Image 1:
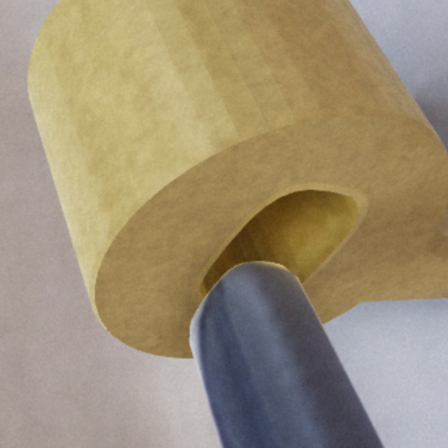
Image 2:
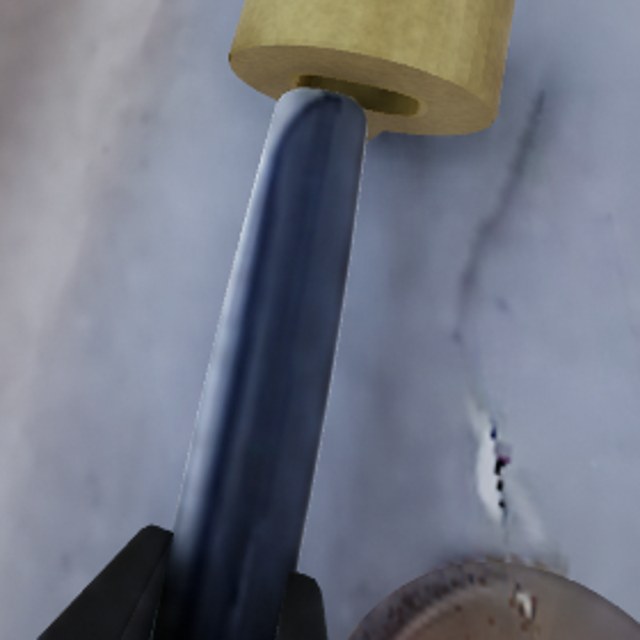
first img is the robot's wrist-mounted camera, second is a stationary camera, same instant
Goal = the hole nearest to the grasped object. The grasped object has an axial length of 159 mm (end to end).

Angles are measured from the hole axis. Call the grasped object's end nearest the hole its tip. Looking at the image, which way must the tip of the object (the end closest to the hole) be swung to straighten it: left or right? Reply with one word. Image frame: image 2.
right
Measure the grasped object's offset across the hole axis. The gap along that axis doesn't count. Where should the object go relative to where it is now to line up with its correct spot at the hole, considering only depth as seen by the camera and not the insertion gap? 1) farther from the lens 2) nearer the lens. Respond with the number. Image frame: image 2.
1
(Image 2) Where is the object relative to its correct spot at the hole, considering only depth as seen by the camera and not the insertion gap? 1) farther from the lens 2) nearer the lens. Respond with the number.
2
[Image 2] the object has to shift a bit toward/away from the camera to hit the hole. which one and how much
away, 3.6 mm
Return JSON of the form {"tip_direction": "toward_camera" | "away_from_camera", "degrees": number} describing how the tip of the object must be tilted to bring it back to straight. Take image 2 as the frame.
{"tip_direction": "toward_camera", "degrees": 3}
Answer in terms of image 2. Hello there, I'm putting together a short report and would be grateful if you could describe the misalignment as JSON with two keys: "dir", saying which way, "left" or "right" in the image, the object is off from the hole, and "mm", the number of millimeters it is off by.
{"dir": "left", "mm": 4.0}
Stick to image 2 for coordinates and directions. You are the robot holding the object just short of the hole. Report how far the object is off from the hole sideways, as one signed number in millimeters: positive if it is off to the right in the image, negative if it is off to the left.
-4.0 mm
